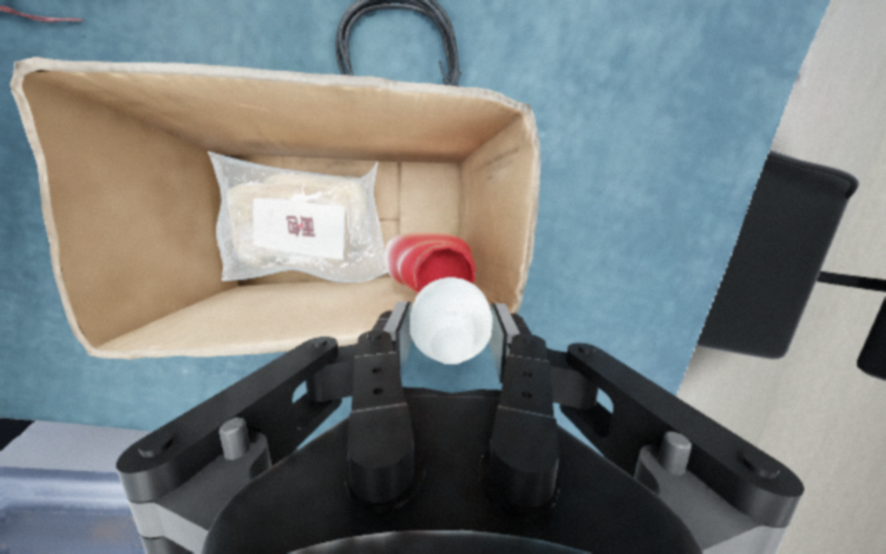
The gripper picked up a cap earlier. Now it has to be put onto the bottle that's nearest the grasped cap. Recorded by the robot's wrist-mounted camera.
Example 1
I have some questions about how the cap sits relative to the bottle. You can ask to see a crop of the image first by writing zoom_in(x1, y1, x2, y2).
zoom_in(350, 240, 530, 420)
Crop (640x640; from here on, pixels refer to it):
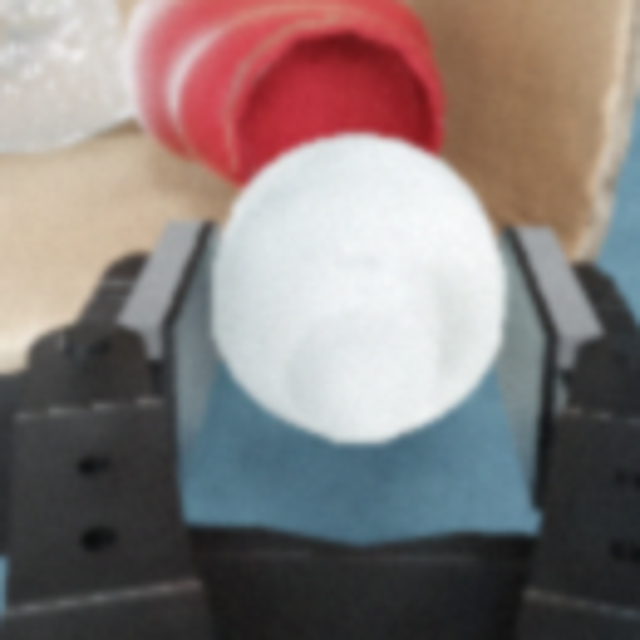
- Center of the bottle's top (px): (338, 131)

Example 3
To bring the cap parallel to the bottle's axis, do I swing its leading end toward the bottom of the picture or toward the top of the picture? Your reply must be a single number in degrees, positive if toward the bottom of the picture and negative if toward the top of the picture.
4

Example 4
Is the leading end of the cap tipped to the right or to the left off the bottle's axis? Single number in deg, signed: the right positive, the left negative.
11
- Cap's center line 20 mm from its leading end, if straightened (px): (385, 311)

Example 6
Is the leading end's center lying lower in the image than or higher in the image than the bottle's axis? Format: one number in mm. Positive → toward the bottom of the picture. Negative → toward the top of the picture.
17.9

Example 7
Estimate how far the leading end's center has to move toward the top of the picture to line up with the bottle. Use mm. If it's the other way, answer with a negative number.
17.9
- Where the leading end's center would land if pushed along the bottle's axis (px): (339, 237)
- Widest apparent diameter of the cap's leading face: 274 px
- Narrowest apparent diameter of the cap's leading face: 255 px
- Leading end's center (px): (357, 266)
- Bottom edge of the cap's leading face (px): (356, 390)
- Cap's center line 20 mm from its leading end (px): (357, 322)

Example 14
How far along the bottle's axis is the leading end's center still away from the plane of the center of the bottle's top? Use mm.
Hard to tell when looking along the axis: about 4 to 23 mm. A side view would help.
